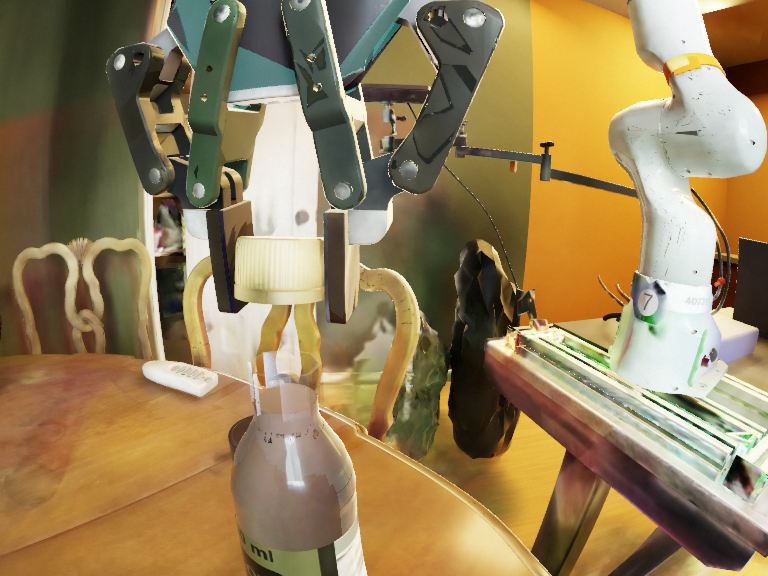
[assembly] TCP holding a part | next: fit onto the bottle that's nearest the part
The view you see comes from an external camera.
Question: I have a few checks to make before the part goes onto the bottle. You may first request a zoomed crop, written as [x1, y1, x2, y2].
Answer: [160, 200, 360, 400]
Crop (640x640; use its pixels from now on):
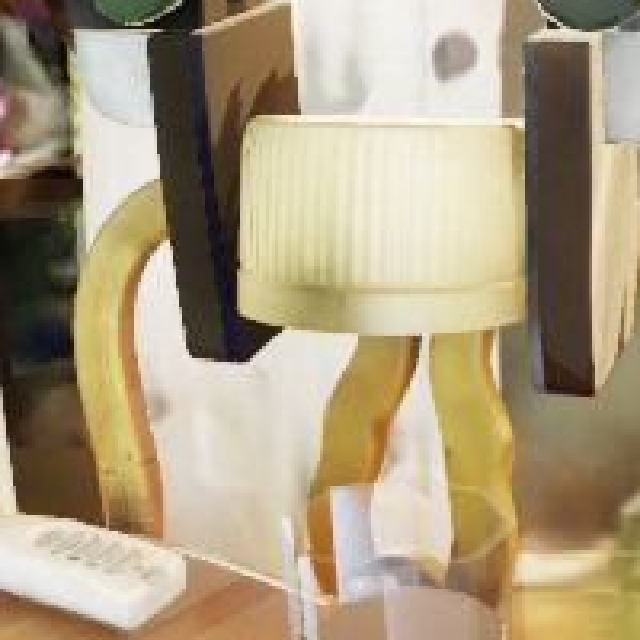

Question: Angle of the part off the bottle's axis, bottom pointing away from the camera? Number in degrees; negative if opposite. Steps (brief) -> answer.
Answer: If it were straight, the part would be seen about 76° from end-on
It's seen about 80° from end-on
Its rear end leans 80 - 76 = 4° further from the camera, so its bottom points nearer to the camera
=> -4

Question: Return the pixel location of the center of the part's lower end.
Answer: (389, 305)

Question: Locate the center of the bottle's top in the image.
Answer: (398, 520)

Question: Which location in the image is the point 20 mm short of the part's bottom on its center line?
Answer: (391, 119)

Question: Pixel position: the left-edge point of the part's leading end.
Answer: (237, 304)

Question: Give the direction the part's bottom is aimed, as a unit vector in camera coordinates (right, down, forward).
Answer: [-0.04, 0.99, 0.15]

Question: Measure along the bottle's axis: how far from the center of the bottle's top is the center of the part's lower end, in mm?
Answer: 25.4 mm

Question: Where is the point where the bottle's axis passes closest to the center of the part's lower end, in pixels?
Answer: (390, 305)

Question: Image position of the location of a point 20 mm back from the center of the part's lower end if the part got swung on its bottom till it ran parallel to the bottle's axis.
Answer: (387, 120)

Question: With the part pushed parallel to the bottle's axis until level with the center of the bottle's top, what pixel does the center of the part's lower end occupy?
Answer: (397, 520)

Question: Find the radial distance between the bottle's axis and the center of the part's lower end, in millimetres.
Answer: 0.1 mm
